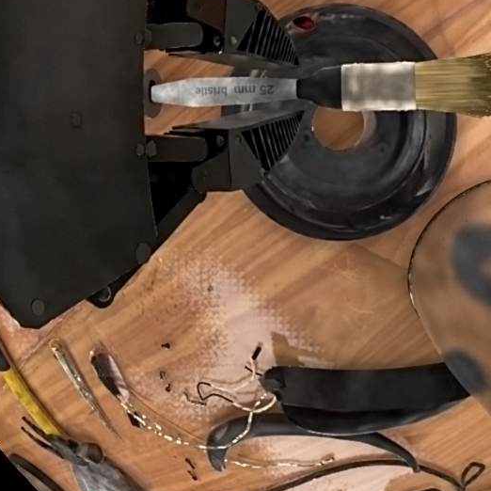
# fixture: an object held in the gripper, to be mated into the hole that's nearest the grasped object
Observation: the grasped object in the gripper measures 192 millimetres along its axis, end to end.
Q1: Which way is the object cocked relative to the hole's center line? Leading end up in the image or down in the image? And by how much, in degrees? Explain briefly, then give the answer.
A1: Leading end at (154, 93)
50 mm back along its center line: (222, 91)
If it were straight, that would be at (231, 92)
The difference has a component of 0.8 px up in the image
At about 1.88 px/mm, that's 0.8 / 1.88 = 0.4 mm
Its tail end leans asin(0.4 / 50) = 0° that way
Answer: 0°
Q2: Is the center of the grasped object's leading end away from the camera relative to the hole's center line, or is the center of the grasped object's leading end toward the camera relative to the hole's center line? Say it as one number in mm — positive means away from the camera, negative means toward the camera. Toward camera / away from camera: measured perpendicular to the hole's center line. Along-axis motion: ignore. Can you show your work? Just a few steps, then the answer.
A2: Leading end at (154, 93), hole at (152, 93)
Gap along the axis ≈ 5.7 mm
Pushed straight in, it lands at (146, 93)
Its miss has a component of 5.5 px toward the camera
Scale that way ≈ 0.78 px/mm
Offset = 5.5 / 0.78 = 7.1 mm
Answer: -7.1
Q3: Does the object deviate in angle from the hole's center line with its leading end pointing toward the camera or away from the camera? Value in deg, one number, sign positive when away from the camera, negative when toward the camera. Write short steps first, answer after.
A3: If it were straight, the object would be seen about 61° from end-on
It's seen about 47° from end-on
Its tail end leans 61 - 47 = 14° toward the camera, so its leading end points away from the camera
Answer: 14
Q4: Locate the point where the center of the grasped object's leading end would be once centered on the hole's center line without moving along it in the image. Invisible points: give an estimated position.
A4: (160, 93)
